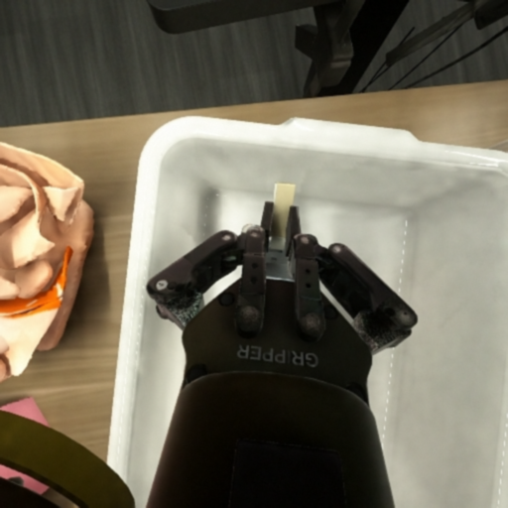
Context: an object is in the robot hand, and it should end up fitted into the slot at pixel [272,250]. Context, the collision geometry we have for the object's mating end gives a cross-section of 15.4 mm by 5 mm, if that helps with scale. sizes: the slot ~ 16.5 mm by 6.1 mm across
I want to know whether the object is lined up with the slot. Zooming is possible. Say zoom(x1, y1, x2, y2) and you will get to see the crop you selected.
zoom(230, 180, 330, 280)
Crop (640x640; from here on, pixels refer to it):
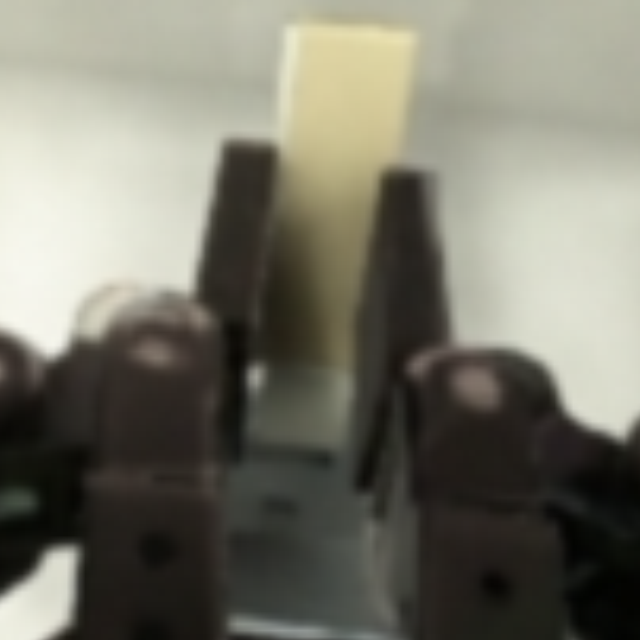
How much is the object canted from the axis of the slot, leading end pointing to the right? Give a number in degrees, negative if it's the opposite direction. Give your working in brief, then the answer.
Leading end at (299, 442)
50 mm back along its center line: (344, 72)
If it were straight, that would be at (359, 71)
The difference has a component of 13.9 px to the left
At about 8.51 px/mm, that's 13.9 / 8.51 = 1.6 mm
Its rear end leans asin(1.6 / 50) = 2° that way, so its leading end points to the right
=> +2
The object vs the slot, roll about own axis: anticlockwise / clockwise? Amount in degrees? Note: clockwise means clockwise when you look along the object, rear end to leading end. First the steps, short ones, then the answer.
Across its leading end, its midline runs from (255, 437) to (344, 446)
Matched to the slot, that would run from (255, 439) to (343, 444)
So it's rolled about 4° clockwise
=> clockwise, 4°
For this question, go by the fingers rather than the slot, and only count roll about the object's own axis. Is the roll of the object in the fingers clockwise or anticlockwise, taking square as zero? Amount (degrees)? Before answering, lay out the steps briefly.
Across its leading end, its midline runs from (255, 437) to (344, 446)
Square in the fingers, that would run from (255, 438) to (344, 446)
So it's rolled about 1° clockwise
=> clockwise, 1°
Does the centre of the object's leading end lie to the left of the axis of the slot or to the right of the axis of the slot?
right
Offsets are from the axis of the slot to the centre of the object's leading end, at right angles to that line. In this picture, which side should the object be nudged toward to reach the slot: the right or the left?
It should be nudged toward the left.
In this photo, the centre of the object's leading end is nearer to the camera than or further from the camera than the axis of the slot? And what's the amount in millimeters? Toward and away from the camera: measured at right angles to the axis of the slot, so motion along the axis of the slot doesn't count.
nearer, 4.0 mm
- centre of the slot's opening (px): (272, 453)
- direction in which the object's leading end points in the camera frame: [-0.05, 0.86, 0.51]
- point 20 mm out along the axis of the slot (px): (292, 322)
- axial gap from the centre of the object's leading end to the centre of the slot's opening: 4.5 mm
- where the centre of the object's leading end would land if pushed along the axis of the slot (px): (295, 470)
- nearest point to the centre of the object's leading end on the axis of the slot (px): (277, 425)
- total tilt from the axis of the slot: 2°
